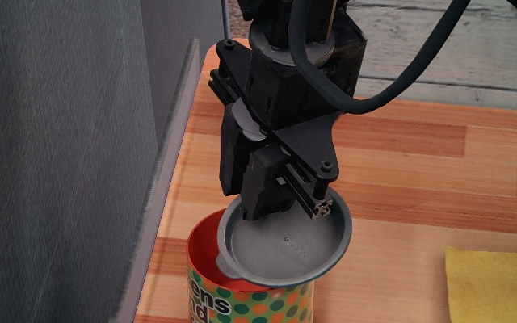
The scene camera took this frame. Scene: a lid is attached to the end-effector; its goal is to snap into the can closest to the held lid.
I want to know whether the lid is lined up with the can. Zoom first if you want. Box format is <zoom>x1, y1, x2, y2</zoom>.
<zoom>130, 23, 430, 323</zoom>
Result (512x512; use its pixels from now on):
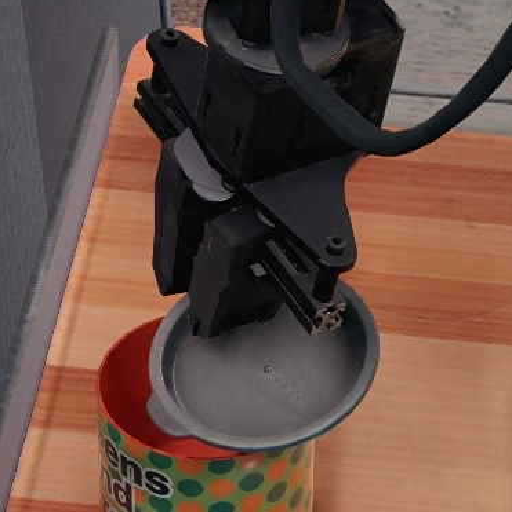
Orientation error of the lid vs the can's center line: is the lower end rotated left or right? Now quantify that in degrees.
9° right
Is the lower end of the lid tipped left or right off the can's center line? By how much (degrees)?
9° right
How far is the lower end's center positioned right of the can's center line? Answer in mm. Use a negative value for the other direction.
17.5
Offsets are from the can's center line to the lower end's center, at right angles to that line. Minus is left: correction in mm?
-17.5 mm
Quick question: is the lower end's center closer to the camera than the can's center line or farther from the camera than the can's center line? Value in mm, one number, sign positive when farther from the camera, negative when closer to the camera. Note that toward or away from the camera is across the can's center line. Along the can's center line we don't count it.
-6.6
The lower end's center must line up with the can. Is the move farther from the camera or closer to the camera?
farther
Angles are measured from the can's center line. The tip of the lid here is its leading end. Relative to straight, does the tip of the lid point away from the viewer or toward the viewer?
away
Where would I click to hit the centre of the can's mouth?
x=205, y=382
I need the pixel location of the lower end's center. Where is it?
x=266, y=366
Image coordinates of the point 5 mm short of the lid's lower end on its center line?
x=264, y=356
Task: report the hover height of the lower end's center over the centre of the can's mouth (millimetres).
12.6
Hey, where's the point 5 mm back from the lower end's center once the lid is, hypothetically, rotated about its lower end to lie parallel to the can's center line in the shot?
x=266, y=354
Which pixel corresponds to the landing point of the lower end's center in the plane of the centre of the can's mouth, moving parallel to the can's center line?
x=266, y=398
